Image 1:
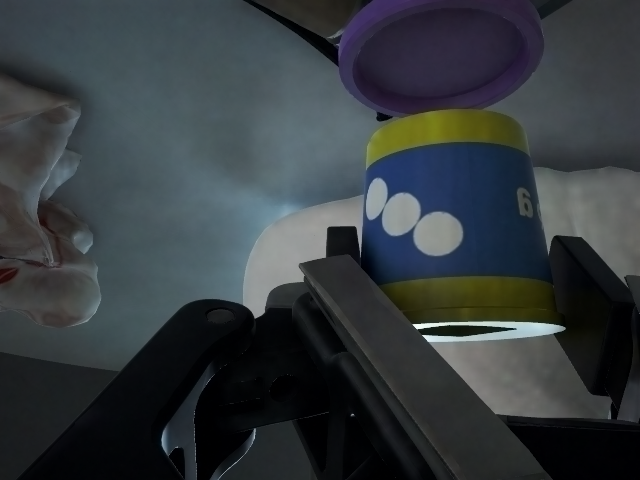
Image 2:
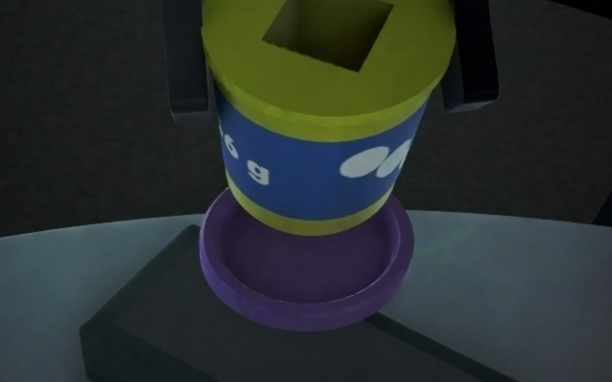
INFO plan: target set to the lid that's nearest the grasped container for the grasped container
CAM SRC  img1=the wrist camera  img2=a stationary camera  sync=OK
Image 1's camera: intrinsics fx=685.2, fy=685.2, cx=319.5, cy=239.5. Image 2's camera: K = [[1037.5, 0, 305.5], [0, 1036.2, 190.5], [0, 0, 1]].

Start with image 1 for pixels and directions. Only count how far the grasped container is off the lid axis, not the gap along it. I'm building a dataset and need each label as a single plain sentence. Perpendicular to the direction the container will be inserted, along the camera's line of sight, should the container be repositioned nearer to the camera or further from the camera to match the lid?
It should be repositioned nearer to the camera.
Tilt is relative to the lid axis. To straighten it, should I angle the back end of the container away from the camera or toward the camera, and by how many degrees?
Toward the camera, 9 degrees
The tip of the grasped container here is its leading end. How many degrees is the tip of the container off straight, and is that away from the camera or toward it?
9°, toward the camera
